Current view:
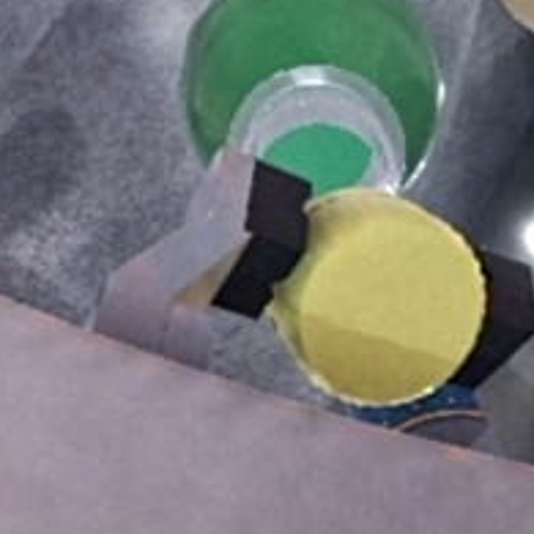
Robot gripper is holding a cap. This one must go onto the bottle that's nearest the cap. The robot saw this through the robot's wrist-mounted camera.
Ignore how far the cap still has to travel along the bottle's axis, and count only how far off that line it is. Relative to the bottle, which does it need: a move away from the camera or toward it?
toward

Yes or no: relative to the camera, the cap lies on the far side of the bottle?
Yes

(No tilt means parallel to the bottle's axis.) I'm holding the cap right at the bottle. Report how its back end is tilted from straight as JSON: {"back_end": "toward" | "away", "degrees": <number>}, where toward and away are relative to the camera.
{"back_end": "toward", "degrees": 9}

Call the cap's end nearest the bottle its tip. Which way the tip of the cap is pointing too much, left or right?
It points too much to the left.

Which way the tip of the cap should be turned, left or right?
It should be turned to the right.
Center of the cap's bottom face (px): [357, 281]
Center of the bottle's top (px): [319, 187]
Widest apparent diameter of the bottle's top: 156 px
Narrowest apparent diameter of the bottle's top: 144 px
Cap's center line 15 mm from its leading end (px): [384, 306]
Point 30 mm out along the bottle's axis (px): [326, 263]
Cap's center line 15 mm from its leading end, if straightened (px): [364, 324]
